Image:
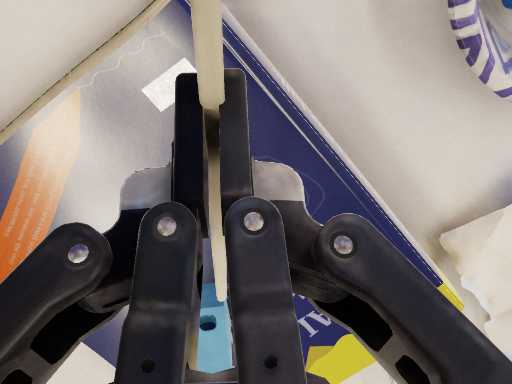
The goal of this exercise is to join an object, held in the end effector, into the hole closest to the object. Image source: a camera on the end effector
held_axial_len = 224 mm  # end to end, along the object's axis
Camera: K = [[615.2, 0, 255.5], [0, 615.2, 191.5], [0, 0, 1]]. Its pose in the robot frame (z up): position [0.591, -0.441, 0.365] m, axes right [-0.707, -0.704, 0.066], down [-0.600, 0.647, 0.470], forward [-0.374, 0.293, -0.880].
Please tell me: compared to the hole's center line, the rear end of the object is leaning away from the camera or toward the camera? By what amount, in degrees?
1° away

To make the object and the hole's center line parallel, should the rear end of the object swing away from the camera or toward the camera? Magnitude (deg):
1° toward

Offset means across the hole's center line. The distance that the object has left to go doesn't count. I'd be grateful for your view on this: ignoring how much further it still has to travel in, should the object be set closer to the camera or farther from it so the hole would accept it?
closer

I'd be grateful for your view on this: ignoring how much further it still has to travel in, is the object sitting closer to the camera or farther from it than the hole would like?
farther

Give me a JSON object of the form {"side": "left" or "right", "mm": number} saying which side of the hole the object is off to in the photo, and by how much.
{"side": "right", "mm": 6.8}

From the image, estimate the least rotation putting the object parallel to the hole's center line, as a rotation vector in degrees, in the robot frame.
[-1, -2, -1]

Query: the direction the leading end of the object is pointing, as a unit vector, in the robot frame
[-0.60, 0.59, -0.54]

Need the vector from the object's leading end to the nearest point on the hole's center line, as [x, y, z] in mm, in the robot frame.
[4.2, 5.4, 1.5]
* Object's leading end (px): (221, 298)
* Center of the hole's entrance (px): (207, 322)
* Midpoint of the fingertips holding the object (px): (212, 90)
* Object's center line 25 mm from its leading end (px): (220, 277)
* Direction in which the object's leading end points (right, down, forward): [-0.03, 0.49, 0.87]
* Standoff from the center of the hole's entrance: 31.5 mm
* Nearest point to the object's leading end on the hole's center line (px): (206, 302)
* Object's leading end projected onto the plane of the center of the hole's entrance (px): (221, 318)
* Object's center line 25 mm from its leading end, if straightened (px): (222, 279)
